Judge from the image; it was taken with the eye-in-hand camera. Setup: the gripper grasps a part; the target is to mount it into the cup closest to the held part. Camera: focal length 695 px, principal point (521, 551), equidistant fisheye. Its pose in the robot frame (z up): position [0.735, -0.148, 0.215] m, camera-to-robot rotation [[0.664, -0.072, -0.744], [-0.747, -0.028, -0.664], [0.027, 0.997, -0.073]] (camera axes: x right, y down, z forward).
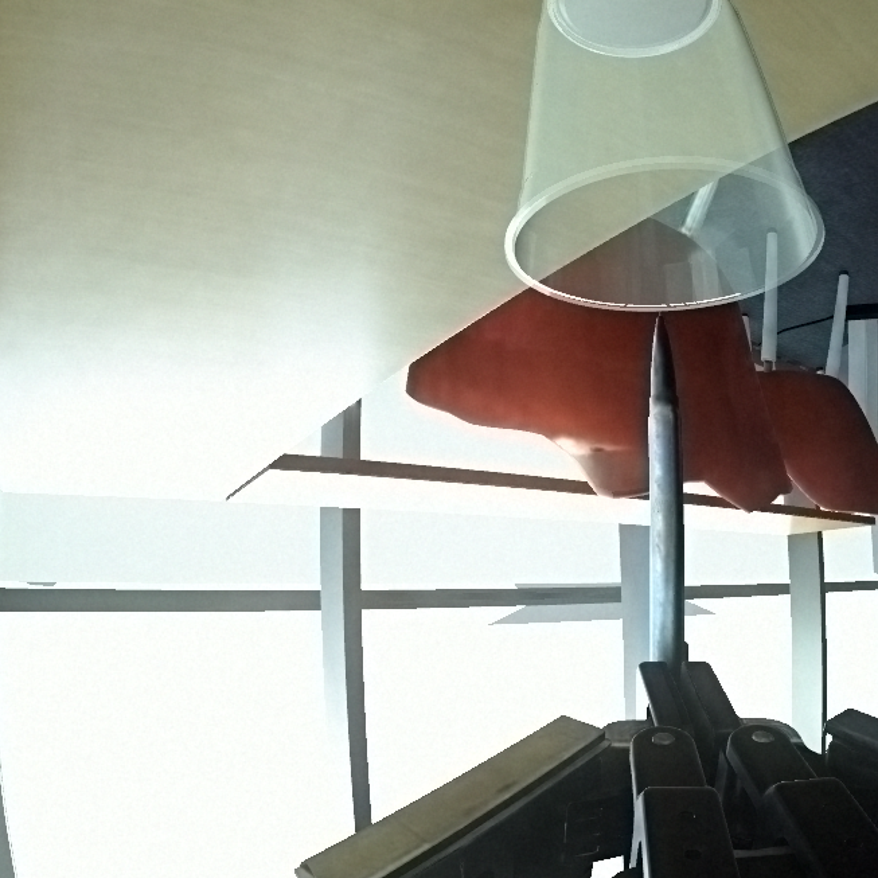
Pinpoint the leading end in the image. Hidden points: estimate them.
(660, 312)

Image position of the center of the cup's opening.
(666, 250)

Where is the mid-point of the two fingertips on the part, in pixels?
(668, 696)

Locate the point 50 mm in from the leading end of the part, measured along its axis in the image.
(665, 487)

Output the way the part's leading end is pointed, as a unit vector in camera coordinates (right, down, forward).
[0.02, -0.99, 0.10]

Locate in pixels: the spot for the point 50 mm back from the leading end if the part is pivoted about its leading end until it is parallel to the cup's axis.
(673, 488)

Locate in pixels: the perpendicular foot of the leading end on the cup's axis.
(673, 319)

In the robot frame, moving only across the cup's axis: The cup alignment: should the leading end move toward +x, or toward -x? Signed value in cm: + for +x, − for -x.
-0.05

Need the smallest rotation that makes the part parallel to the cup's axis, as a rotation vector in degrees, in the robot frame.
[3, 0, 0]

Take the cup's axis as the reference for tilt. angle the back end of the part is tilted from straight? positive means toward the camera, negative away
+2°

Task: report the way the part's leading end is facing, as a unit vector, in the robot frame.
[0.01, -0.05, -1.00]

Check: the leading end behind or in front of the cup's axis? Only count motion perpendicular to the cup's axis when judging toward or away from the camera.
in front

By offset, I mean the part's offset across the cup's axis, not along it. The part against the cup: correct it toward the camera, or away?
away

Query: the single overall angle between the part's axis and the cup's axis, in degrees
3 deg
